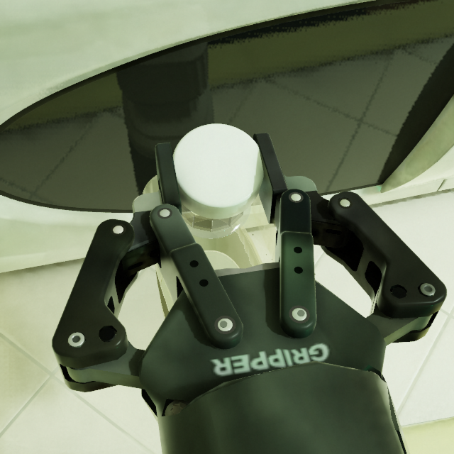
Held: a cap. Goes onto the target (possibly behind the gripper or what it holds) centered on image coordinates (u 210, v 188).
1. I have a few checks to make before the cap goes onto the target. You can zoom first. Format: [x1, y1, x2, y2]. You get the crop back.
[130, 110, 280, 260]
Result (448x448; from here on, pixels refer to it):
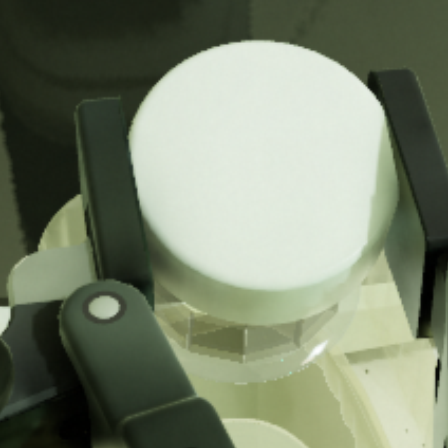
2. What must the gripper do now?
Swing the cap's tail end 3 degrees to the left and 9 degrees away from the viewer, pivoting on its leading end. Move the cap 2.1 mm to the left. Then slide it straight on.
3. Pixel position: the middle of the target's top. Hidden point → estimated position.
[241, 233]
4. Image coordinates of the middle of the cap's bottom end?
[257, 200]
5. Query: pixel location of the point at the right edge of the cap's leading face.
[389, 213]
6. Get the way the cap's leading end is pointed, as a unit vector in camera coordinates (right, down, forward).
[-0.10, 0.35, 0.93]
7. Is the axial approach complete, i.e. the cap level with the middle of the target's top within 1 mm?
no
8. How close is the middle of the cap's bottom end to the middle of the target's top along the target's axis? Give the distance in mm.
8.6 mm
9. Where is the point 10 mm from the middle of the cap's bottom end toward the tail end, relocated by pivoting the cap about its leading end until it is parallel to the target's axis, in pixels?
[260, 161]
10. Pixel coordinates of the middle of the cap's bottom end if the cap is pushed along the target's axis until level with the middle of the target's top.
[255, 231]
